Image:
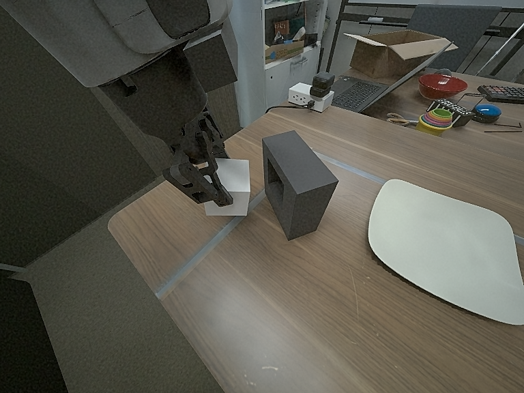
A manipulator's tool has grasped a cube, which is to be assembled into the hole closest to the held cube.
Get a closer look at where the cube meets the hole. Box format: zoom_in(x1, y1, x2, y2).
zoom_in(190, 120, 310, 240)
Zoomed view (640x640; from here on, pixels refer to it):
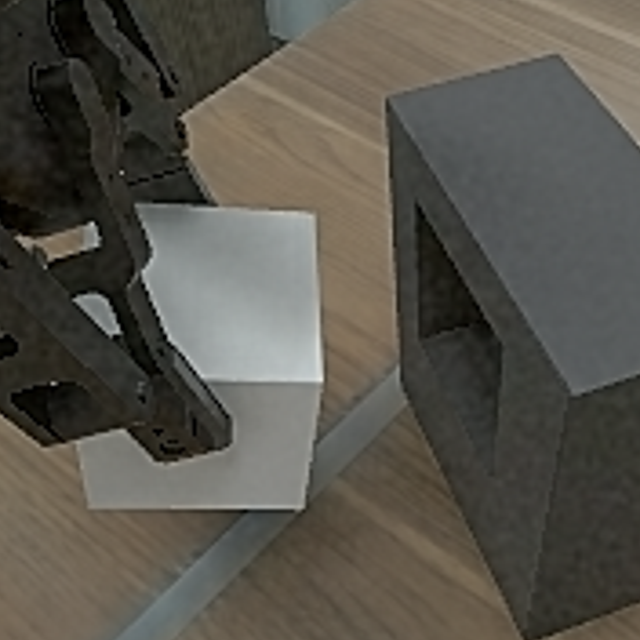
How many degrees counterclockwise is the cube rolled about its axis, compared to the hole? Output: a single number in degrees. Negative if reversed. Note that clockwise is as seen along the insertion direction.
-3
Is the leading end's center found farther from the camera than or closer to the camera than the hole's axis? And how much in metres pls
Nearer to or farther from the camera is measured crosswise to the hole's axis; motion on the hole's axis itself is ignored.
Can't tell exactly from this view: probably between 0.0120 m closer and 0.0070 m farther. A closer look or another angle would help.
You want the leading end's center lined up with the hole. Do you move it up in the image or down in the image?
down
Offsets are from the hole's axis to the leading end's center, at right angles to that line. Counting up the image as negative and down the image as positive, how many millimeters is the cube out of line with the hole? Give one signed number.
-6.8 mm
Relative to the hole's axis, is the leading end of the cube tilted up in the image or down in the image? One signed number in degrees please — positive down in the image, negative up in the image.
19
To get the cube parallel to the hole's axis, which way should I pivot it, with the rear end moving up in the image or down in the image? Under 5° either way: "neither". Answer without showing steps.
down
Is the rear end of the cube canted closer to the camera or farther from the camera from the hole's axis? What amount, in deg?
1° farther
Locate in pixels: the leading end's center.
(309, 364)
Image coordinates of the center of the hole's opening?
(454, 343)
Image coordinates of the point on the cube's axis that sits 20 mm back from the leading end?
(243, 362)
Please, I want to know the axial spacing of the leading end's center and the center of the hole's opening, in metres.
0.0461
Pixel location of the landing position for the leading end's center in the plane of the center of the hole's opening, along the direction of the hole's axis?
(447, 322)
